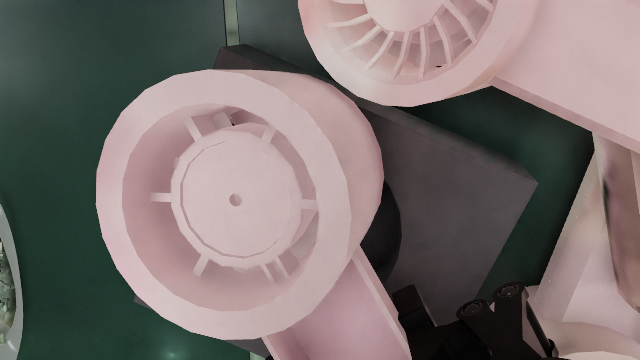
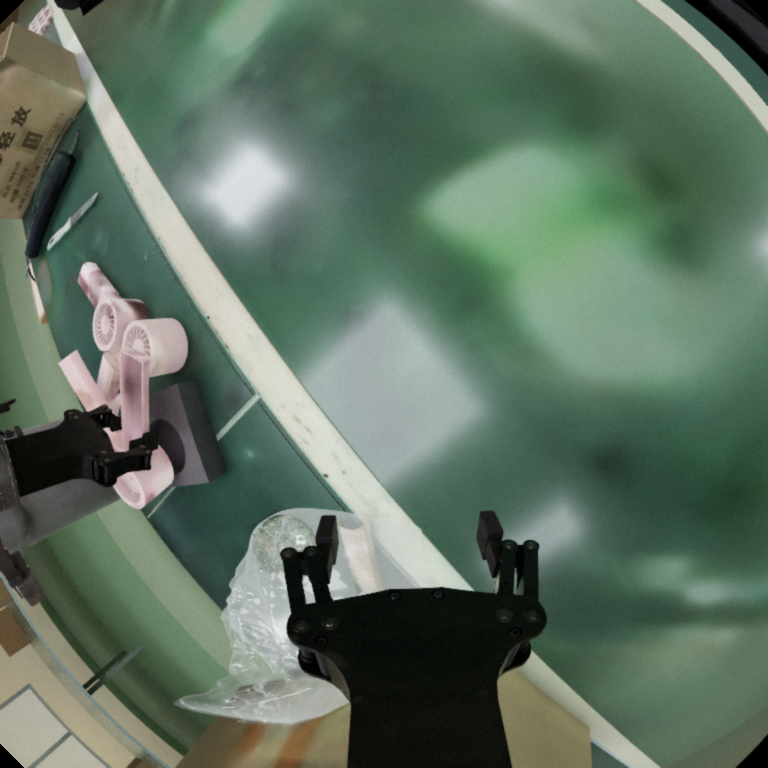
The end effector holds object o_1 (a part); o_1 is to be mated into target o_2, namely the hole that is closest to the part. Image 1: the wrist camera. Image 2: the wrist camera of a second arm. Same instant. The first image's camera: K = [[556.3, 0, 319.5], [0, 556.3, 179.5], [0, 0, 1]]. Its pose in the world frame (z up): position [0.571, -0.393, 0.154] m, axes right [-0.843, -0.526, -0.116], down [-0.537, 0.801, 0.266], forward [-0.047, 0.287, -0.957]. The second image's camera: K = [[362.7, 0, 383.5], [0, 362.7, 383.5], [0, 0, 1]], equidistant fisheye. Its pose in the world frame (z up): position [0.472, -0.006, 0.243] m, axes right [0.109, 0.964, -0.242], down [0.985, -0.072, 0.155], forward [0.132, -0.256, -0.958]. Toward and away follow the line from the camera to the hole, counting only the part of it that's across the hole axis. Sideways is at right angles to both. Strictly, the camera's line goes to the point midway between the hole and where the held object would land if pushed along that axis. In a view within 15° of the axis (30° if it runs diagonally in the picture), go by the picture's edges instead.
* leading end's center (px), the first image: (284, 173)
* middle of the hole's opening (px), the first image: (303, 232)
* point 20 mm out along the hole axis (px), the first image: (293, 256)
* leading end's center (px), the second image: (154, 462)
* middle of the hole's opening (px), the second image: (165, 447)
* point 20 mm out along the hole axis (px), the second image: (152, 453)
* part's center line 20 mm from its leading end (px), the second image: (142, 470)
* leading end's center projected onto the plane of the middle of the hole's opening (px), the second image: (159, 460)
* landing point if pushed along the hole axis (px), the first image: (289, 166)
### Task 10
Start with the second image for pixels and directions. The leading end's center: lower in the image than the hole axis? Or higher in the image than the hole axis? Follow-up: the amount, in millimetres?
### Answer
10 mm lower
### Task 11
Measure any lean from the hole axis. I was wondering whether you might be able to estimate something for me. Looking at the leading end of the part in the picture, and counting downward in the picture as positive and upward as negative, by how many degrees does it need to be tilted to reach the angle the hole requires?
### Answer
+9°
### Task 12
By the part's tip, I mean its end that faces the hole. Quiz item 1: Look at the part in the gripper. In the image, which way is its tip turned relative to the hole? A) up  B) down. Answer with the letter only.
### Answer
A
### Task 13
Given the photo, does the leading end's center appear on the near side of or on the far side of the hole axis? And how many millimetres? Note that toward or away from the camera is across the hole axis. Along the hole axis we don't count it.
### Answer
20 mm to the far side
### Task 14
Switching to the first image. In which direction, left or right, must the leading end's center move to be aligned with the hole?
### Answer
right
